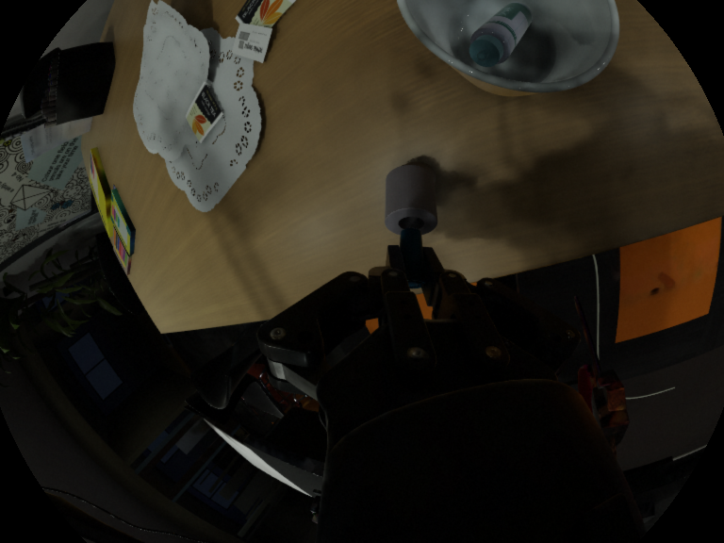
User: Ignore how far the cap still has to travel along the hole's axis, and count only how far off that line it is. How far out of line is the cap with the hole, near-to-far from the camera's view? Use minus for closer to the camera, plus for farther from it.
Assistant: +2.0 mm
